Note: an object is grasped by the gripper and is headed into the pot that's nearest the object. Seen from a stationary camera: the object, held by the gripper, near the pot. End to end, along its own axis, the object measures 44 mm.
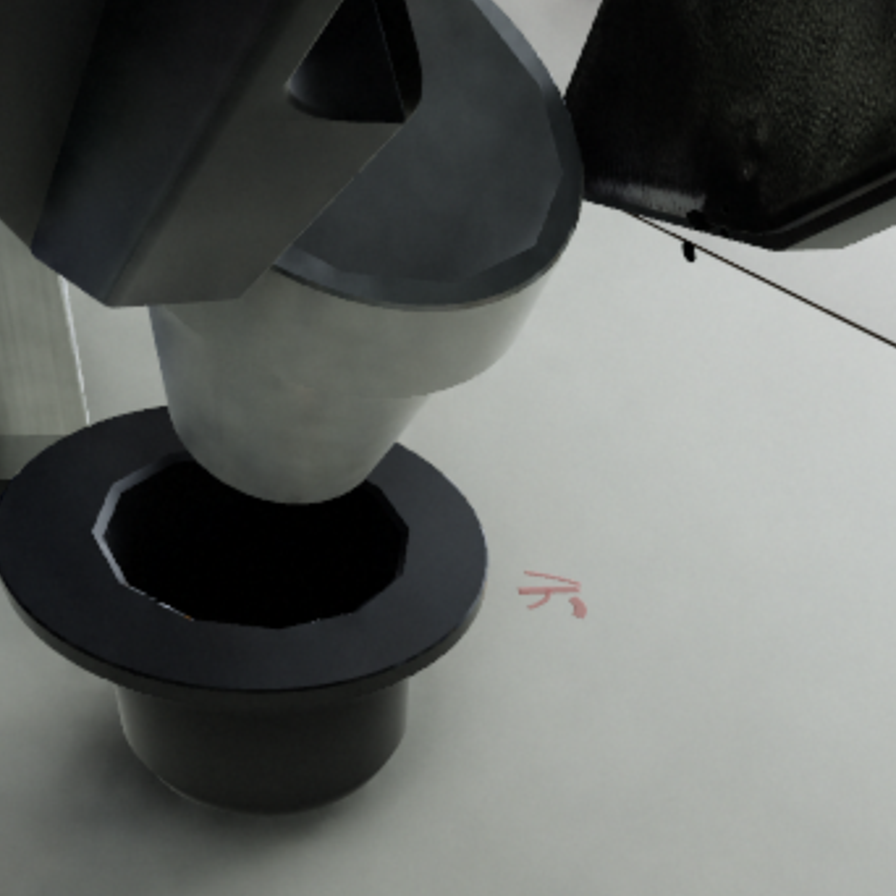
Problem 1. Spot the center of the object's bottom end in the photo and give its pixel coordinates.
(279, 414)
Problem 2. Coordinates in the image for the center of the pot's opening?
(260, 530)
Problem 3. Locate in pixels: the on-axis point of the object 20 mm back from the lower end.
(308, 298)
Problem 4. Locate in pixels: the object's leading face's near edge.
(277, 505)
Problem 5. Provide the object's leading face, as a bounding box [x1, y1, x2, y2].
[165, 324, 383, 506]
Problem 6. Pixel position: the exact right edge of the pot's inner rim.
(403, 535)
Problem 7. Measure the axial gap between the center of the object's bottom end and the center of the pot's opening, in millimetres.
16.3
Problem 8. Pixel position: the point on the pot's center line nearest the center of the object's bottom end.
(252, 404)
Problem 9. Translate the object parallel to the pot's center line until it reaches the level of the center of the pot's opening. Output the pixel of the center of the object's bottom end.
(285, 539)
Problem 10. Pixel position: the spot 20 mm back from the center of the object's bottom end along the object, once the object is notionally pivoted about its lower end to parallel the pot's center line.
(271, 221)
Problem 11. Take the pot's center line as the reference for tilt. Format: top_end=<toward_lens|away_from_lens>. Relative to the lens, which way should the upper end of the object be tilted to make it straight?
top_end=away_from_lens
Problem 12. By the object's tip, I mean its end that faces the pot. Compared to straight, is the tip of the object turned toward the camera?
No
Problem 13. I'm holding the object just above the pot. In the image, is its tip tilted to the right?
No
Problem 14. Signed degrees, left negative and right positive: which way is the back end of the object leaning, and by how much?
+7°
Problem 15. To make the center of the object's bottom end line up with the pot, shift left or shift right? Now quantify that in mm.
2.5 mm left
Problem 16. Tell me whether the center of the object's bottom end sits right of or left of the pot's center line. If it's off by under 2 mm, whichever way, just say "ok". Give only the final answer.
right
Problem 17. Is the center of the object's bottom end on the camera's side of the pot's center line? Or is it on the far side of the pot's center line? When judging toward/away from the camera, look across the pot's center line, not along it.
camera's side
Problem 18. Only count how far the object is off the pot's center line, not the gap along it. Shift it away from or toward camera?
Away
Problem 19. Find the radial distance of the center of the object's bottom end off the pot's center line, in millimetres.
2.9
